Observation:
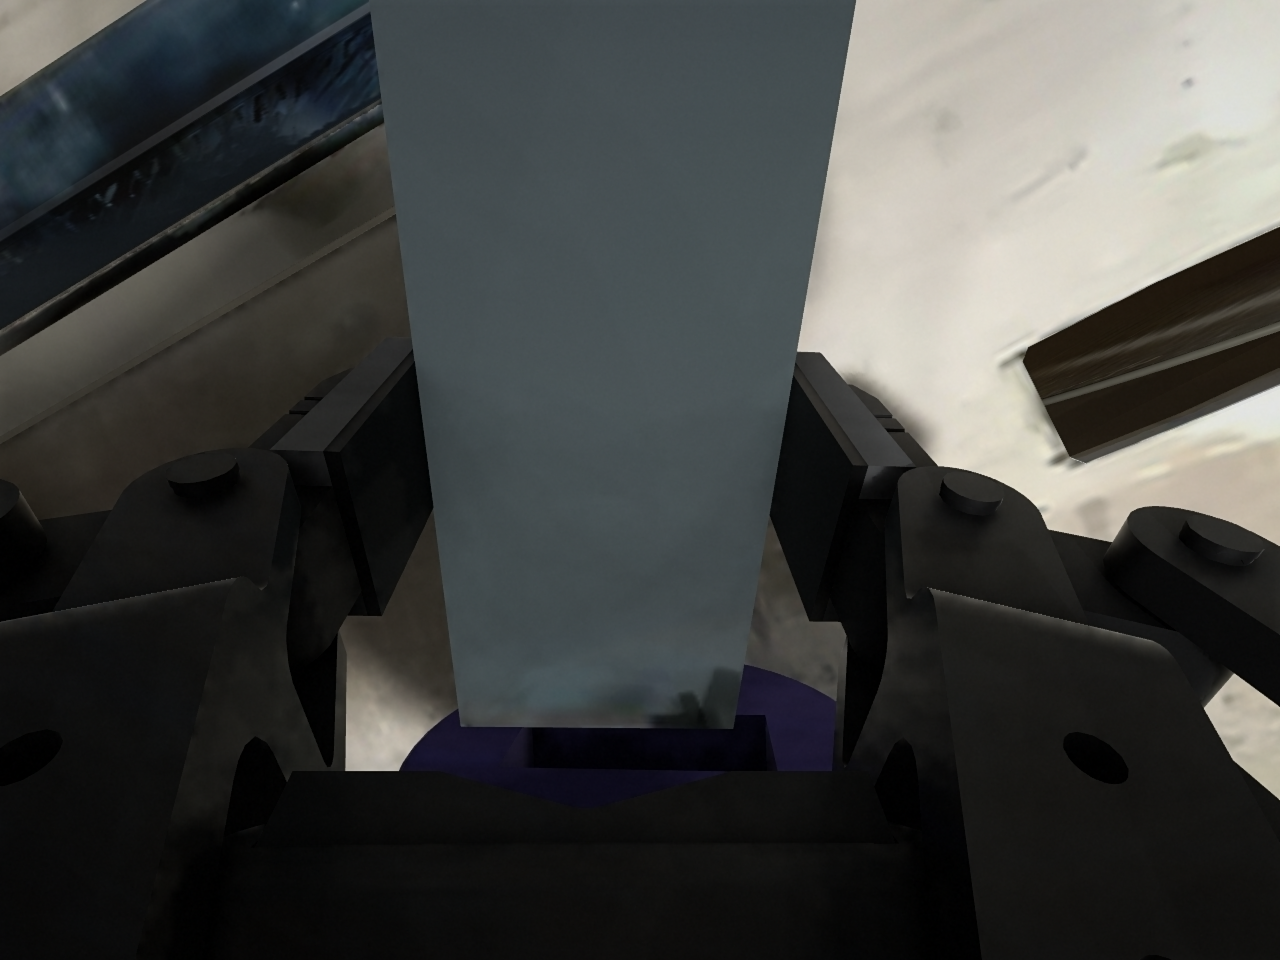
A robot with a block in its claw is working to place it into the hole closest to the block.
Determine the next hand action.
Swing the block's rear end 4° left and 23° away from the camera, pivoting on its leading end. Twist it 8° clockwise, as seen from its rear end. Move the block 8 mm right and 6 mm away from the camera. Then push it straight in.

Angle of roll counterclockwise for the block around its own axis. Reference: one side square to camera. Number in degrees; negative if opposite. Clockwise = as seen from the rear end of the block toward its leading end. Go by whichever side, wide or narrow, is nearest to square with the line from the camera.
-1

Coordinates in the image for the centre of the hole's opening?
(640, 739)

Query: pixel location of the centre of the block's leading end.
(600, 688)

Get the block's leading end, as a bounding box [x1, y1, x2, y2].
[460, 653, 733, 728]

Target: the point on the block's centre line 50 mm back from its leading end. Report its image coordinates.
(605, 462)

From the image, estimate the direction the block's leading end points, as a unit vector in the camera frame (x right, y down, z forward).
[-0.05, 0.89, 0.45]

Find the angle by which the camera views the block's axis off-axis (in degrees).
44°

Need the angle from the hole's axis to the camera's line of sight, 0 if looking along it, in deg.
62°

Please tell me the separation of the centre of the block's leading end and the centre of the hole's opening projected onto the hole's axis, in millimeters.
14 mm
